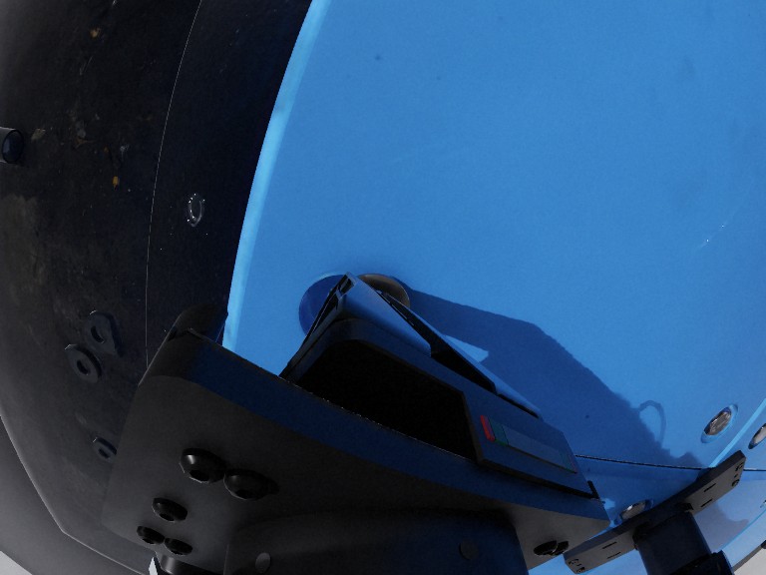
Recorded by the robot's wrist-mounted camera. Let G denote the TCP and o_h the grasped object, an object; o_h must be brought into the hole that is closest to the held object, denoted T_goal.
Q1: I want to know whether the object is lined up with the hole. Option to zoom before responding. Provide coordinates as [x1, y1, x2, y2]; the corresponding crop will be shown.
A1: [270, 190, 510, 430]
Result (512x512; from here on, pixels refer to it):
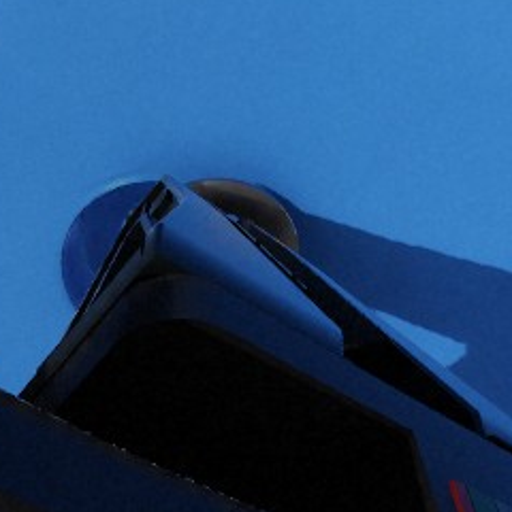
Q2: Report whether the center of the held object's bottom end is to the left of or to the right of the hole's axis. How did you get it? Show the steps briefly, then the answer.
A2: Leading end at (218, 251), hole at (160, 275)
Gap along the axis ≈ 3.7 mm
Pushed straight in, it lands at (219, 242)
Its miss has a component of 51.2 px to the right
Scale that way ≈ 5.15 px/mm
Offset = 51.2 / 5.15 = 9.9 mm
So: right
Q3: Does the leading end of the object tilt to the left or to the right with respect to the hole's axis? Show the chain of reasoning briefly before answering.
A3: Leading end at (218, 251)
10 mm back along its center line: (217, 275)
If it were straight, that would be at (214, 277)
The difference has a component of 2.4 px to the right
At about 5.67 px/mm, that's 2.4 / 5.67 = 0.4 mm
Its back end leans asin(0.4 / 10) = 2° that way, so its leading end points to the left
So: left
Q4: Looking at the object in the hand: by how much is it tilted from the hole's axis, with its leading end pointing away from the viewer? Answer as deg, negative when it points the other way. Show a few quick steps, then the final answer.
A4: Leading end at (218, 251)
10 mm back along its center line: (217, 275)
If it were straight, that would be at (214, 277)
The difference has a component of 2.4 px toward the viewer
At about 4.89 px/mm, that's 2.4 / 4.89 = 0.5 mm
Its back end leans asin(0.5 / 10) = 3° that way, so its leading end points away from the viewer
So: 3
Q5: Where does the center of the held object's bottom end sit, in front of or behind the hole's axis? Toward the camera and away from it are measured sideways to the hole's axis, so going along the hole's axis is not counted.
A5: in front
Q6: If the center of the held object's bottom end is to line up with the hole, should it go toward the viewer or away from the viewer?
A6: away
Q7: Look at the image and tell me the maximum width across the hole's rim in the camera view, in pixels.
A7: 201 px
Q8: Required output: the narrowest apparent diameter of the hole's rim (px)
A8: 171 px
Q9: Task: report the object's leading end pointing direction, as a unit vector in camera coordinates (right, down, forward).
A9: [-0.01, -0.38, 0.92]
